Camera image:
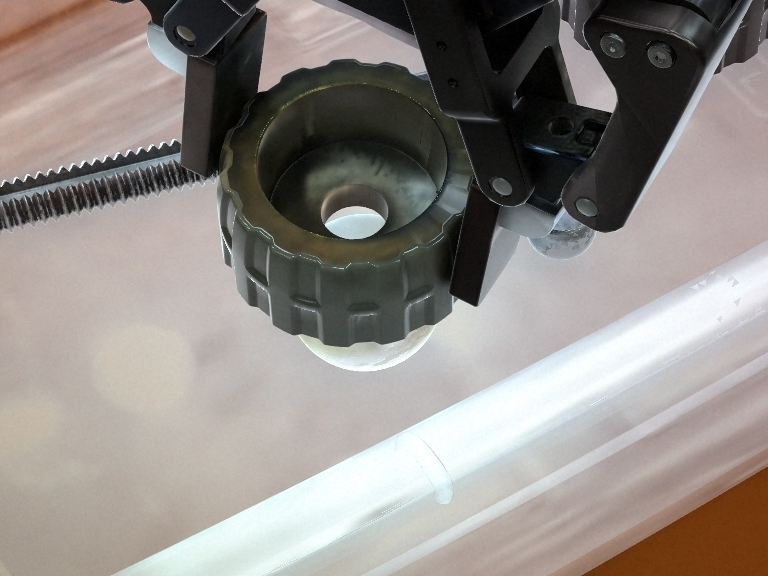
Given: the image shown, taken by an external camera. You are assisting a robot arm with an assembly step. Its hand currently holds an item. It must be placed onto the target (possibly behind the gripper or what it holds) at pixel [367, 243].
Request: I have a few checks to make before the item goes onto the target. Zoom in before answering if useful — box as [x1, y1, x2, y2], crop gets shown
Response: [130, 40, 510, 420]
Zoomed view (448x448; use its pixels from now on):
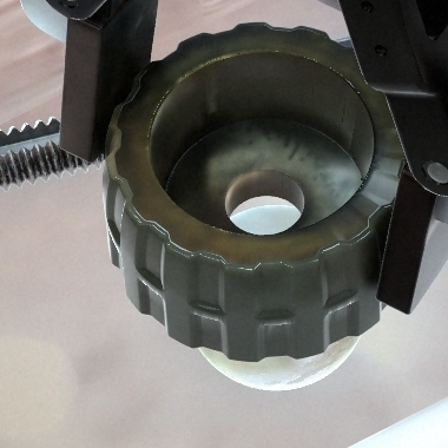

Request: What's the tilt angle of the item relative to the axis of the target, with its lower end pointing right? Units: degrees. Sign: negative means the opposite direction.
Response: 3.0

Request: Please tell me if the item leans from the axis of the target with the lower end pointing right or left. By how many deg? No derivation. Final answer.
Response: right, 3.0°

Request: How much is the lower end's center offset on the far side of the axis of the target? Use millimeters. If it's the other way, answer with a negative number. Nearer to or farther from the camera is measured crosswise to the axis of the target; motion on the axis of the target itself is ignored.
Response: -0.7

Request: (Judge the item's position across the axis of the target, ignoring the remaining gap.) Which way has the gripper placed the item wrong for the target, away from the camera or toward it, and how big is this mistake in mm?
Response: Toward the camera, 0.7 mm.

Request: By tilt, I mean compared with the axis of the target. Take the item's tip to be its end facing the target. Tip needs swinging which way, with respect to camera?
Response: Toward the camera.

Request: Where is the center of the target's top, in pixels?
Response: [279, 239]

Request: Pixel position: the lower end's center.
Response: [266, 230]

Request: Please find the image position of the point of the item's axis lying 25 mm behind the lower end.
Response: [262, 155]

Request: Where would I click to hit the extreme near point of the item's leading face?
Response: [260, 365]

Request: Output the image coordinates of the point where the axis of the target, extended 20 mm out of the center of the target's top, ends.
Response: [283, 171]

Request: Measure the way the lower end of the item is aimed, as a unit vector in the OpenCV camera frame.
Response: [0.02, 0.54, 0.84]

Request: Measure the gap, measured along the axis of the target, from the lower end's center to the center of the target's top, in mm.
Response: 3.2 mm

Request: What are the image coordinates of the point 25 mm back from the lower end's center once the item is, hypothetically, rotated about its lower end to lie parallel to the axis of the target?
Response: [270, 144]

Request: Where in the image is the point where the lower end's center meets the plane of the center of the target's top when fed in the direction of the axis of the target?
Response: [265, 241]
